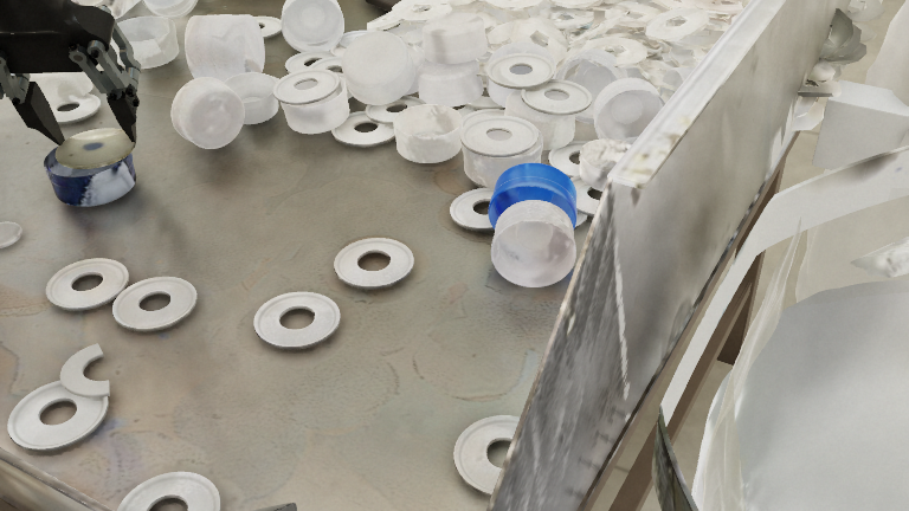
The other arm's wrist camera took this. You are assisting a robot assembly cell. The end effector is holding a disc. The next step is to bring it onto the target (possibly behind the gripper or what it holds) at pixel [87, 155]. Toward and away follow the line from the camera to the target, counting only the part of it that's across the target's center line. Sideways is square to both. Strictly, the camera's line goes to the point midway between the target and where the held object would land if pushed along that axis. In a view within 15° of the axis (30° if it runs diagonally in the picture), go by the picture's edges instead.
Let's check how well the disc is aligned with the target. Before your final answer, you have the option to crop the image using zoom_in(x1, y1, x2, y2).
zoom_in(10, 70, 210, 270)
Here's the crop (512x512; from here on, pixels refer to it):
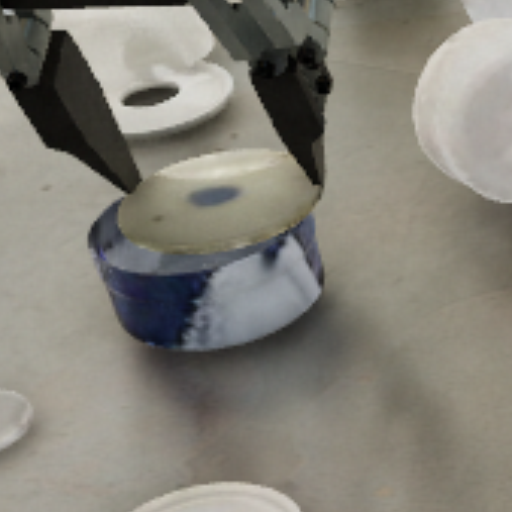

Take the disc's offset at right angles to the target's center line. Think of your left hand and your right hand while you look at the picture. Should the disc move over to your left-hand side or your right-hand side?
It should move over to the left-hand side.

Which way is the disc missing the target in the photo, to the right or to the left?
It's missing it to the right.
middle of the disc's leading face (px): (222, 205)
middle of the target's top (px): (199, 220)
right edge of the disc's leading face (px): (322, 182)
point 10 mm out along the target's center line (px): (190, 190)
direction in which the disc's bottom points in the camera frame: [0.03, 0.80, 0.59]
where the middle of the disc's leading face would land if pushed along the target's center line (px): (223, 209)
